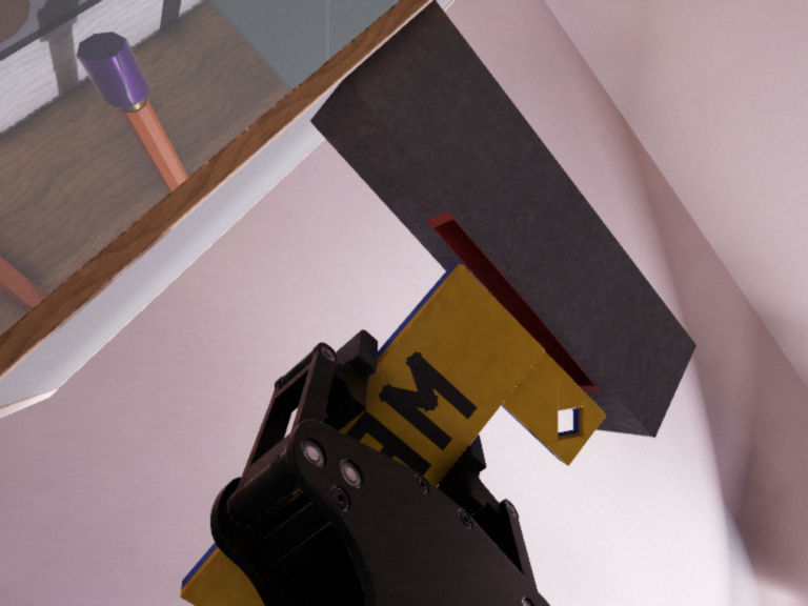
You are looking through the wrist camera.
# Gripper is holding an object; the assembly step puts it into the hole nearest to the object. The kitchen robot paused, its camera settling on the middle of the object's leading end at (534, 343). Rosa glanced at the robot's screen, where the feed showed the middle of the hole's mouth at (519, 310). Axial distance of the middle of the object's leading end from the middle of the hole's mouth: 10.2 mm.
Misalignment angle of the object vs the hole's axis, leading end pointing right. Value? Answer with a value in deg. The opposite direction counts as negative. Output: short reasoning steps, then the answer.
Leading end at (534, 343)
50 mm back along its center line: (445, 456)
If it were straight, that would be at (460, 462)
The difference has a component of 16.3 px left
At about 3.16 px/mm, that's 16.3 / 3.16 = 5.2 mm
Its tail end leans asin(5.2 / 50) = 6° that way, so its leading end points right
Answer: 6
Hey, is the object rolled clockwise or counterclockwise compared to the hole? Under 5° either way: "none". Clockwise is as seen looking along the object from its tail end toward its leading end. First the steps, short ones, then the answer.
Across its leading end, its midline runs from (457, 264) to (601, 412)
Matched to the hole, that would run from (457, 264) to (602, 412)
So it's rolled about 0°
Answer: none
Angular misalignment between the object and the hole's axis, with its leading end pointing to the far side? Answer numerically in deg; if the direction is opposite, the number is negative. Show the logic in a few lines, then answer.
If it were straight, the object would be seen about 61° from end-on
It's seen about 76° from end-on
Its tail end leans 76 - 61 = 15° to the far side, so its leading end points to the near side
Answer: -15
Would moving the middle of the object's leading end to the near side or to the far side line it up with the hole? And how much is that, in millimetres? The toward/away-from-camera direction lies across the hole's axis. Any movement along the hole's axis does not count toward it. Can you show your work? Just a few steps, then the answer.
Leading end at (534, 343), hole at (519, 310)
Gap along the axis ≈ 10.2 mm
Pushed straight in, it lands at (547, 322)
Its miss has a component of 4.3 px to the near side
Scale that way ≈ 1.42 px/mm
Offset = 4.3 / 1.42 = 3.0 mm
Answer: far side, 3.0 mm
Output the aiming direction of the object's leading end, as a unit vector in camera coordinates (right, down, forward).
[0.64, -0.75, 0.15]
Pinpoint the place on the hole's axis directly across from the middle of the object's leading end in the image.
(505, 330)
